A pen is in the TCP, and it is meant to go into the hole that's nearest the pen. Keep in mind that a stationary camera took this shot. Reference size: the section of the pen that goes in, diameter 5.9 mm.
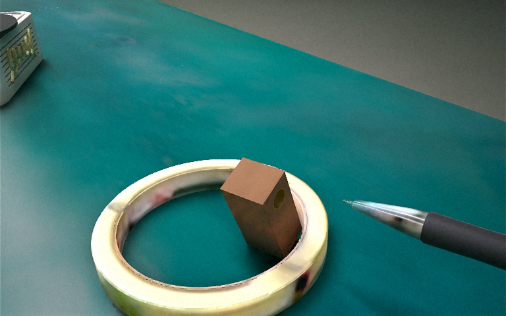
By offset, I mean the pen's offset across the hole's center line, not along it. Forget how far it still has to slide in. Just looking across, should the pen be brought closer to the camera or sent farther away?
farther away
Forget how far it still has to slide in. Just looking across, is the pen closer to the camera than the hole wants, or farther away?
closer
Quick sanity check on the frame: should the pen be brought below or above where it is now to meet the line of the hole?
Below
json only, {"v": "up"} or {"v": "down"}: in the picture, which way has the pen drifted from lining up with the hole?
{"v": "up"}
